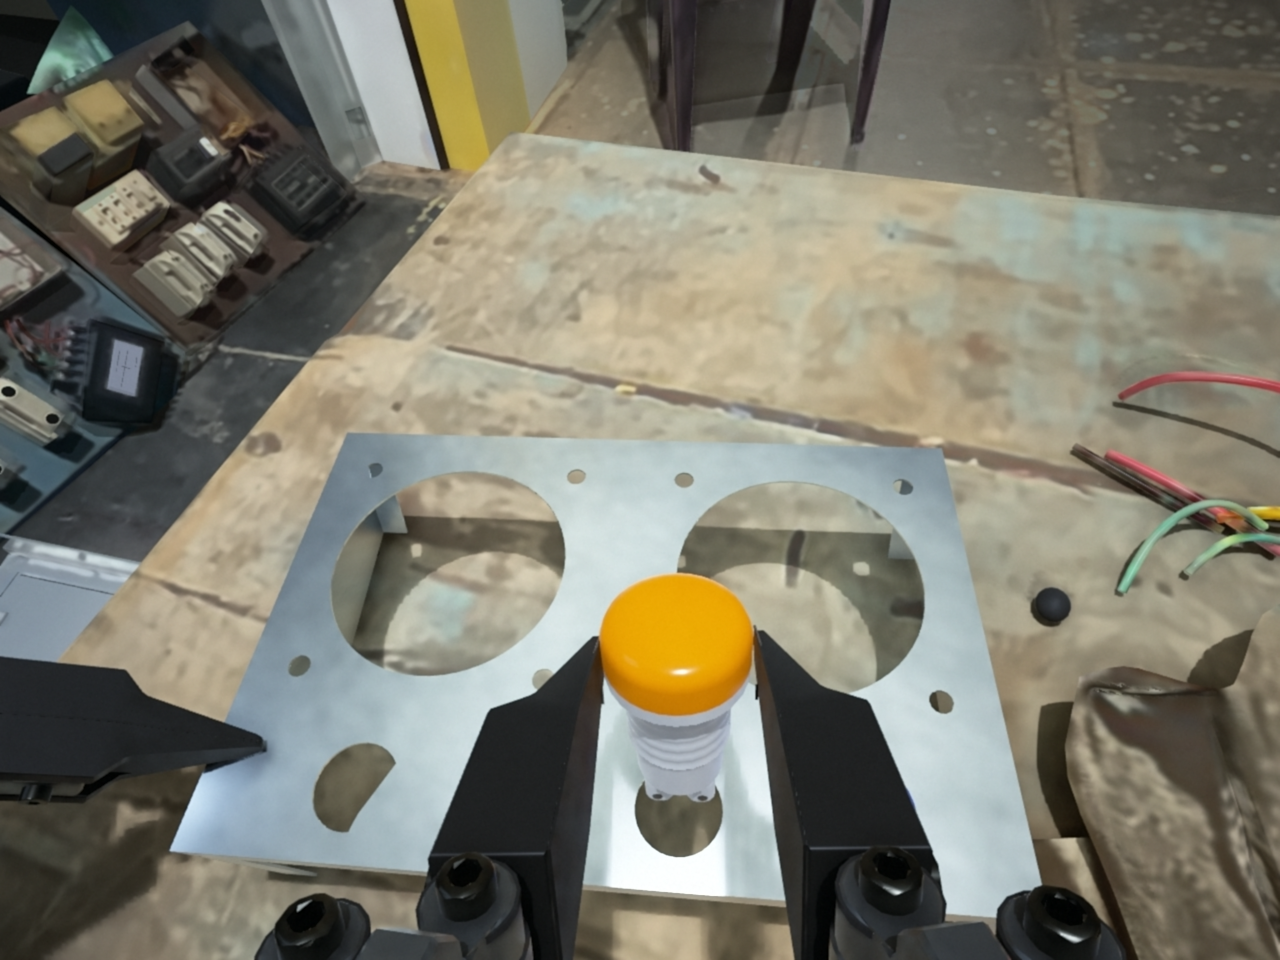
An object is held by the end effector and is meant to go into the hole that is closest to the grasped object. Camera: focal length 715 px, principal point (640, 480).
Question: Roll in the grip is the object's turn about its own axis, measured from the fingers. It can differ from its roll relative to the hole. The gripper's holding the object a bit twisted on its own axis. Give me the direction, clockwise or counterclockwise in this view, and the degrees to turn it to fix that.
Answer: Counterclockwise, 3°
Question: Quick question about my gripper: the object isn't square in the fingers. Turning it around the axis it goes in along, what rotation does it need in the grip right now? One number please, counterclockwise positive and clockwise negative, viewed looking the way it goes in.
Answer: 3°
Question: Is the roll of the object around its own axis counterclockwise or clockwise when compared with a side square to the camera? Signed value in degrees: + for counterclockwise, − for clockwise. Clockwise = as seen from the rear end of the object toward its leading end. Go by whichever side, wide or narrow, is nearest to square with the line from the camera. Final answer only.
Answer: -3
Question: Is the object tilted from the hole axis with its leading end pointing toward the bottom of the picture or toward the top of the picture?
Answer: down
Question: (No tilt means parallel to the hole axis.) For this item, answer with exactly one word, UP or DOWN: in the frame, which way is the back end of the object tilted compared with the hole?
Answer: UP
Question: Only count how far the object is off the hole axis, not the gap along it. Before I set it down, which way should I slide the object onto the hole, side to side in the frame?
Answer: Left
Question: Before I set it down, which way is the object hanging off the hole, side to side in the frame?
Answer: Right
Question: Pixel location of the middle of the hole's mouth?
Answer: (678, 808)
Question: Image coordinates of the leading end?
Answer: (680, 779)
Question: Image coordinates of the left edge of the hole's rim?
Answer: (634, 809)
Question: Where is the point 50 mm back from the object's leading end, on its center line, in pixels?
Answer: (675, 616)
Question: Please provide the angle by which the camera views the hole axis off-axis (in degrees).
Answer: 12 degrees
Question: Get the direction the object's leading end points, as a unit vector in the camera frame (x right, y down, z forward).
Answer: [0.05, 0.81, 0.58]
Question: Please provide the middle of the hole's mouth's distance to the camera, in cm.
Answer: 19.2 cm
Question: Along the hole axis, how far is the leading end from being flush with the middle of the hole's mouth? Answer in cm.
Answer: Can't tell exactly when looking along the axis: about 0.90 to 3.00 cm. A side view would help.
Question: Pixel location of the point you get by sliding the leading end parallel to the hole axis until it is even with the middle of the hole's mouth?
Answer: (681, 807)
